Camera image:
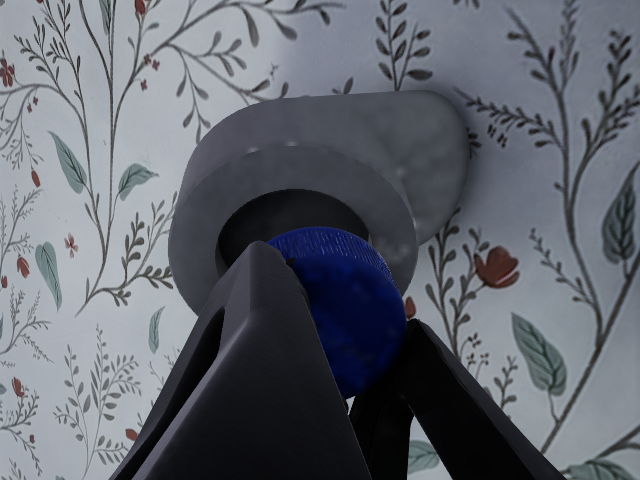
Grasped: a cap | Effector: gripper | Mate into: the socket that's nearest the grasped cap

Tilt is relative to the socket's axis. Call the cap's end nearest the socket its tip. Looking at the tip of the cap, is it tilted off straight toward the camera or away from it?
Away

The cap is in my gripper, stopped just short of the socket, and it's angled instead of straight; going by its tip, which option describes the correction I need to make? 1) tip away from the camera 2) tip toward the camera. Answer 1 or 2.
2

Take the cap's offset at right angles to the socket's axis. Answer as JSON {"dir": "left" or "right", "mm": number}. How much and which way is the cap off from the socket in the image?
{"dir": "right", "mm": 3.1}

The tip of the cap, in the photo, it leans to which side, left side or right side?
left
